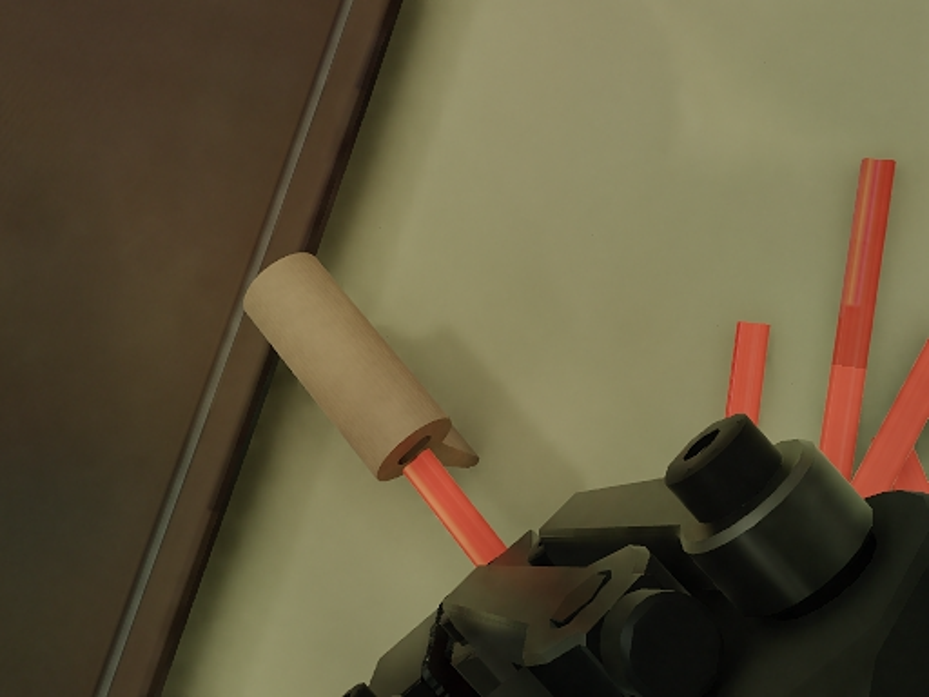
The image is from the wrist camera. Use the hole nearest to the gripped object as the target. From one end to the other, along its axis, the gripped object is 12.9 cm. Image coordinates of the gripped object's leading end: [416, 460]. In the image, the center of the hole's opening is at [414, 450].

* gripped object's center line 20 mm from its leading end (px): [483, 546]
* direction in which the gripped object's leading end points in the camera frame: [-0.60, -0.71, 0.35]
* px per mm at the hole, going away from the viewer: 1.7
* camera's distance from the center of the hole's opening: 18.8 cm
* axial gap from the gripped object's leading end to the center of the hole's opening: 1.9 mm
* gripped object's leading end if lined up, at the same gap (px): [420, 457]
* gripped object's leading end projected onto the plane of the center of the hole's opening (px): [409, 452]
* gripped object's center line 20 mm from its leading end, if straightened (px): [484, 545]

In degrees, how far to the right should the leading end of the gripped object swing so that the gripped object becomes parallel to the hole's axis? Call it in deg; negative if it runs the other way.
-1

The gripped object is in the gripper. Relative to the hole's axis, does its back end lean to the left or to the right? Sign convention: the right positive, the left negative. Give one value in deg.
-1

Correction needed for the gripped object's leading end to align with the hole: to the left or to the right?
right

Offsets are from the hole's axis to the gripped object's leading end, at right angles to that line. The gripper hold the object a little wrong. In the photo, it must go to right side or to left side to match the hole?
Right side
